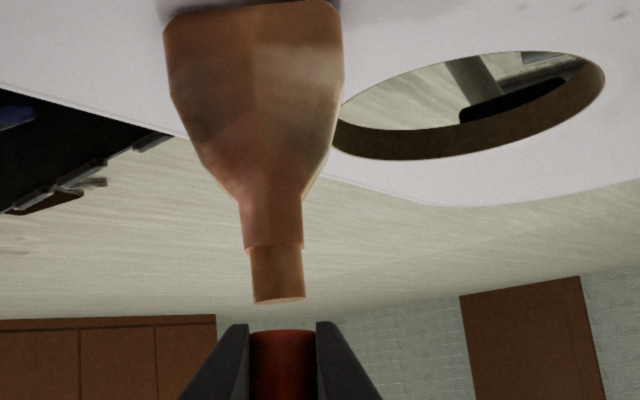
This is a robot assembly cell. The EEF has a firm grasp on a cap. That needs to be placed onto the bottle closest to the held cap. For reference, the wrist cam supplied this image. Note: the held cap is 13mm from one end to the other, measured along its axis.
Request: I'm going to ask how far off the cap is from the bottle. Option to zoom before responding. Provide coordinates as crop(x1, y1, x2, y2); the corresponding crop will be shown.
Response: crop(200, 240, 360, 400)
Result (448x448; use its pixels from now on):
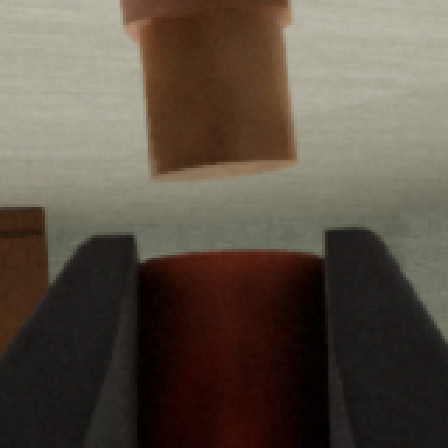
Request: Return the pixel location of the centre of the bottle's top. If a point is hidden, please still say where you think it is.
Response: (224, 171)
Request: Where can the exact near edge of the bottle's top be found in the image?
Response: (223, 163)
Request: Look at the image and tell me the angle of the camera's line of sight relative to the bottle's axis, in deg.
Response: 84°
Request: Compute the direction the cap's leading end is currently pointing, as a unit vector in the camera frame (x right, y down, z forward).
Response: [-0.03, -0.95, 0.30]
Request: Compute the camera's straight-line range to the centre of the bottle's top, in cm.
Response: 11.4 cm
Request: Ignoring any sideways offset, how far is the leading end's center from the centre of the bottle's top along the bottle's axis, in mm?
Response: 5.4 mm
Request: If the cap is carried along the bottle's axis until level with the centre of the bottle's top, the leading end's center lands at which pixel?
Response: (223, 170)
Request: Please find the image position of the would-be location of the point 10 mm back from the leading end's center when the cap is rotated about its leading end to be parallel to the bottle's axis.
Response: (248, 425)
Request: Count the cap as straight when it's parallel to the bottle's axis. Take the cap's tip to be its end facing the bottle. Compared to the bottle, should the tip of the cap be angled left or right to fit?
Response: Left.
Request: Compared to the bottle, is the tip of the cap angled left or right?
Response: Right.
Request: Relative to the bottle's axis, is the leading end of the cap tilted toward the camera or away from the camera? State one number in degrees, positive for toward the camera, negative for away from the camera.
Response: -3
